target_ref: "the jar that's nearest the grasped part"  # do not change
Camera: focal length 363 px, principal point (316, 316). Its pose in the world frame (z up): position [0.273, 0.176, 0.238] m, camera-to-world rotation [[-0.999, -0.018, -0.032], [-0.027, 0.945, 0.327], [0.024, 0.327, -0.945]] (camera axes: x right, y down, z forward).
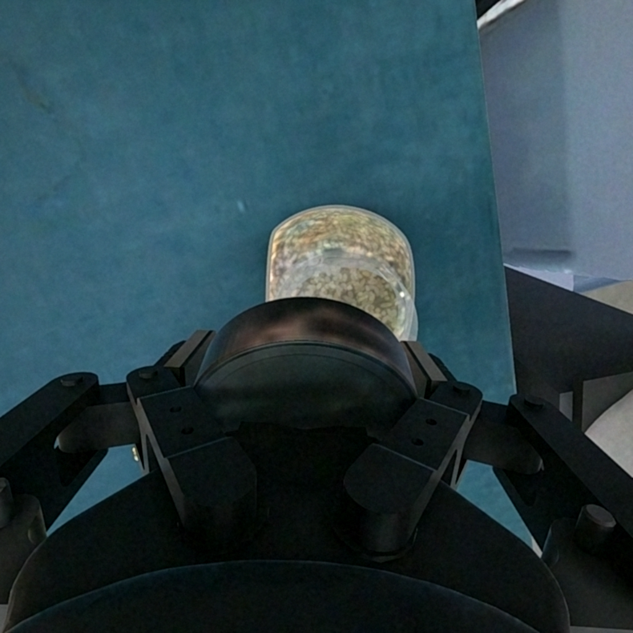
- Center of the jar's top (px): (344, 332)
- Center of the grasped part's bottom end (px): (306, 382)
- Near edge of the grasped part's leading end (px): (289, 295)
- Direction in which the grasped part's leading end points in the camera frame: [0.01, -0.55, 0.83]
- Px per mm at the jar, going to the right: 2.4
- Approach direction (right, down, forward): [-0.02, -0.33, 0.94]
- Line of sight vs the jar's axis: 22°
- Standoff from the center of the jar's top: 0.0345 m
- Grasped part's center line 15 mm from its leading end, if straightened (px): (306, 408)
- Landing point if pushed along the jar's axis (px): (306, 341)
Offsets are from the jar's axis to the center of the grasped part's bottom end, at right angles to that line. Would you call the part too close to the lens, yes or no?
No
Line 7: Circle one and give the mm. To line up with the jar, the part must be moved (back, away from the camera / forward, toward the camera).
Forward, toward the camera, 1.5 mm
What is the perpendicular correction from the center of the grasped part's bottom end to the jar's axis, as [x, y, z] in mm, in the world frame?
[-15.5, -3.9, 0.0]
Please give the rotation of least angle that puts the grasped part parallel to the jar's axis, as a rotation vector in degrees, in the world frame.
[15, -1, 0]
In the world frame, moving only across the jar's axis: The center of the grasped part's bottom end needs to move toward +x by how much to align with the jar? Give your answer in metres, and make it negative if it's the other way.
-0.0155
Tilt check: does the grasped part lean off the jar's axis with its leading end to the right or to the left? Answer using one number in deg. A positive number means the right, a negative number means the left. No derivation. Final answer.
4
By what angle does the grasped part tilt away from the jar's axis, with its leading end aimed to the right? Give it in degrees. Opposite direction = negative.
4
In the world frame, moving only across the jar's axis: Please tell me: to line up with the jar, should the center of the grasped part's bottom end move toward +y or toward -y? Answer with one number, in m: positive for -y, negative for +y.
0.0039
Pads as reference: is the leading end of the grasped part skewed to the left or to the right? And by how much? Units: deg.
0°
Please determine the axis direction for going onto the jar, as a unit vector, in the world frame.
[0.00, 0.00, -1.00]
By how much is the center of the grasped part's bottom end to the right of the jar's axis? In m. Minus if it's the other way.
-0.0159
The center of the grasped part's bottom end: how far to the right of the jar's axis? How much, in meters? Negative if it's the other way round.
-0.0159
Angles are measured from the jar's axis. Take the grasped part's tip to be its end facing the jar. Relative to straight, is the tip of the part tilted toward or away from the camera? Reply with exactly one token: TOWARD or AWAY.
TOWARD
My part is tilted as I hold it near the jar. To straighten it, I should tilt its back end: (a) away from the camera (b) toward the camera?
b
